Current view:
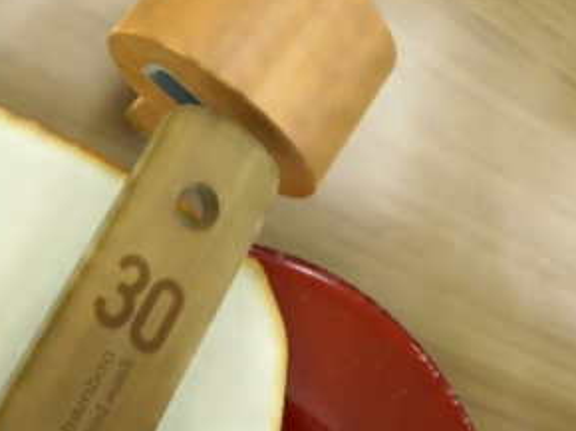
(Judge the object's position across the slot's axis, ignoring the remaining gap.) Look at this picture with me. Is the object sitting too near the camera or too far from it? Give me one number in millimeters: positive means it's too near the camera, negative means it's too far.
+17.7 mm
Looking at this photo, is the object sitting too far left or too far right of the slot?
It's sitting too far right.
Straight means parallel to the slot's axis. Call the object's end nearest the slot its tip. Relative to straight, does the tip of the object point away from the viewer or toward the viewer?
away
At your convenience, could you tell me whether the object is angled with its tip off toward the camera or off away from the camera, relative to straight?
Away
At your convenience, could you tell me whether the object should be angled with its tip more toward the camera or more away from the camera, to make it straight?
Toward
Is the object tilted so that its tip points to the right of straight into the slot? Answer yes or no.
no
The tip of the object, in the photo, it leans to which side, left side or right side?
left
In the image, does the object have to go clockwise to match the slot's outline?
Yes.
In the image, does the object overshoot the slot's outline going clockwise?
No.
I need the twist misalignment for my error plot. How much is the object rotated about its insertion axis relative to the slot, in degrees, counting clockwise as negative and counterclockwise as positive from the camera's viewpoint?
4°
